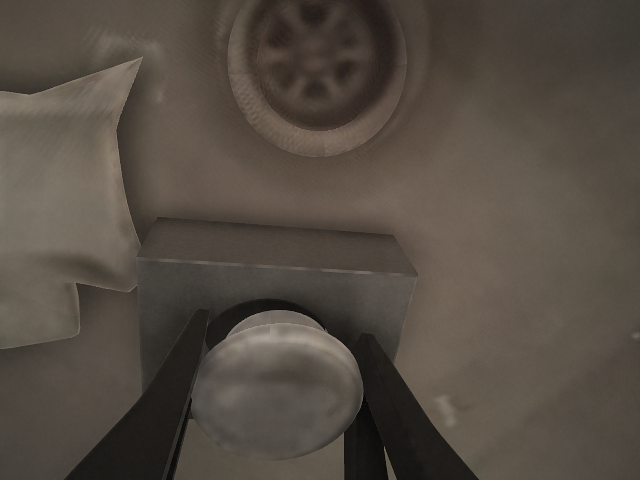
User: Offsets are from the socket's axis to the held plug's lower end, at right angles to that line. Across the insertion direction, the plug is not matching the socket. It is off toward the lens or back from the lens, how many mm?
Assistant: Toward the lens, 2.9 mm.
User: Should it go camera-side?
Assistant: No.
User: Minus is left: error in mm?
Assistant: 3.1 mm
